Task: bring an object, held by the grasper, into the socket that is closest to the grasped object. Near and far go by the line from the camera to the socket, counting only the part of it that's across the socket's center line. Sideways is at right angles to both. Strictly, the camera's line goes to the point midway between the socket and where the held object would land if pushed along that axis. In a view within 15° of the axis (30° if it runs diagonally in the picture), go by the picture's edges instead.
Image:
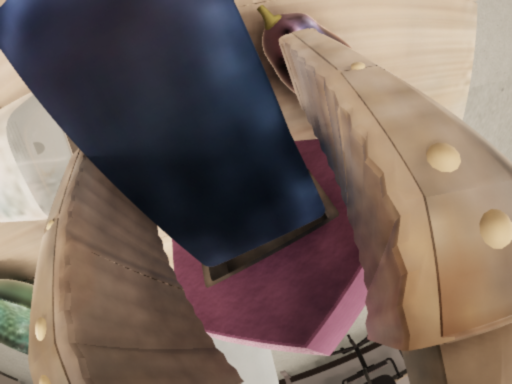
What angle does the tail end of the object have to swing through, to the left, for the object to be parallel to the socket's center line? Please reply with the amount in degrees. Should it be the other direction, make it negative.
4
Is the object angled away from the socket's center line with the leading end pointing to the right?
No
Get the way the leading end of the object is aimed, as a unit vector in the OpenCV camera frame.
[0.40, 0.64, 0.65]
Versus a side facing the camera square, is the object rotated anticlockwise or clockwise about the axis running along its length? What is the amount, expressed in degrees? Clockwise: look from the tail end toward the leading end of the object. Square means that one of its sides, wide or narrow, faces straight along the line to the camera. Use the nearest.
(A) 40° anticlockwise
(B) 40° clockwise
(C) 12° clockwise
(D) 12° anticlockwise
C
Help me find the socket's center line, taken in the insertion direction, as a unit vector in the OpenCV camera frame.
[0.46, 0.60, 0.65]
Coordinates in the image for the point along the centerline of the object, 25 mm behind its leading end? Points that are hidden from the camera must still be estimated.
[234, 185]
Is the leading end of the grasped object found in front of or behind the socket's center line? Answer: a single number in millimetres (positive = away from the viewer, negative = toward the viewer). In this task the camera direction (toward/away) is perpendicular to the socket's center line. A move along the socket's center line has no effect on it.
-2
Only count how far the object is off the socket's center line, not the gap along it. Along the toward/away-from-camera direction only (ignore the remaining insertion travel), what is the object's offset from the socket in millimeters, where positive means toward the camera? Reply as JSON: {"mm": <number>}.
{"mm": 2}
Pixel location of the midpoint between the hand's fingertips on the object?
[189, 113]
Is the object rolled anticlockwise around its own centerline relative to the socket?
No
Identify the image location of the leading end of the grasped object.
[259, 221]
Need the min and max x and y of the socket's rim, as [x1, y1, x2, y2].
[202, 172, 330, 282]
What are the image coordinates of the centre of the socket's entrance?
[258, 225]
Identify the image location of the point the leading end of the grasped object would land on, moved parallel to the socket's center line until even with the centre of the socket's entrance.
[263, 225]
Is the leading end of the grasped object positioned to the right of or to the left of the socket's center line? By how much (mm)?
1 mm right
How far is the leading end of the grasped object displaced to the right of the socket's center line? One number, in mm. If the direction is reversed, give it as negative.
1
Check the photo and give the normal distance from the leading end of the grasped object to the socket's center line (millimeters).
3
